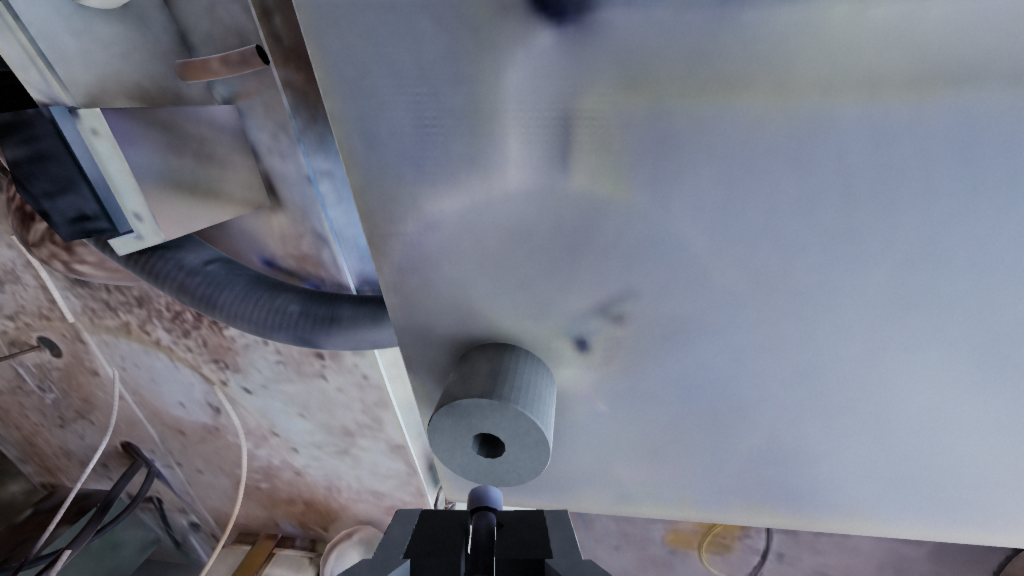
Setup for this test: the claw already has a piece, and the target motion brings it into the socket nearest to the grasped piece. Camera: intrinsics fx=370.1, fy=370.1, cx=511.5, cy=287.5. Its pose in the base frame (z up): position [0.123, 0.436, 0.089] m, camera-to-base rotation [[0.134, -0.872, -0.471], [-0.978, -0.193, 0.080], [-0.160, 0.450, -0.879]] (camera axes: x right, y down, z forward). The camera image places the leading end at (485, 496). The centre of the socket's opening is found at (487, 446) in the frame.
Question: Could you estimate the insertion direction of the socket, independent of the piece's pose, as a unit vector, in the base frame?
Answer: [0.00, 0.00, -1.00]
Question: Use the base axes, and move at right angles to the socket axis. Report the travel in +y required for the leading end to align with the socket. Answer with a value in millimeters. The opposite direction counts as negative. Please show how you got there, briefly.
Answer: Move right ≈ -2.6 mm, along [-0.06, -1.00, 0.00]
Move away from the camera ≈ 2.8 mm, along [-1.00, 0.06, 0.00]
y: -2.6 × -1.0 + 2.8 × 0.06 = 2.8 mm
So: 2.8
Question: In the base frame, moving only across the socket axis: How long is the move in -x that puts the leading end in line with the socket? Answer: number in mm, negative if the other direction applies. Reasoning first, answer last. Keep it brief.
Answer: Move right ≈ -2.6 mm, along [-0.06, -1.00, 0.00]
Move away from the camera ≈ 2.8 mm, along [-1.00, 0.06, 0.00]
x: -2.6 × -0.06 + 2.8 × -1.0 = -2.6 mm
So: 2.6
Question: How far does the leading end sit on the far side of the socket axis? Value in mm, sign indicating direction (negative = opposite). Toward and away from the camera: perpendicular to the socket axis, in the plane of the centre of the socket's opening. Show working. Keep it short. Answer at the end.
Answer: Leading end at (485, 496), socket at (487, 446)
Gap along the axis ≈ 15.4 mm
Pushed straight in, it lands at (498, 441)
Its miss has a component of 7.1 px towards the camera
Scale that way ≈ 2.56 px/mm
Offset = 7.1 / 2.56 = 2.8 mm
So: -2.8
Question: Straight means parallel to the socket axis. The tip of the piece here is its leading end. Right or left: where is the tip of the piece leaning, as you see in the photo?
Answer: left
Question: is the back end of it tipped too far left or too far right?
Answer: right
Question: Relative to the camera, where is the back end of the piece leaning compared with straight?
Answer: Toward the camera
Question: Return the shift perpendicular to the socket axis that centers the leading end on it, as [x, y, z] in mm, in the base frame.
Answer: [-2.6, 2.7, 0.0]
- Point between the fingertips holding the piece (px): (483, 540)
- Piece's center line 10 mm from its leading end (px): (482, 543)
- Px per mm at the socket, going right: 3.7
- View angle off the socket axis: 52 deg
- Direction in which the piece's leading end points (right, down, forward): [-0.01, -0.43, 0.90]
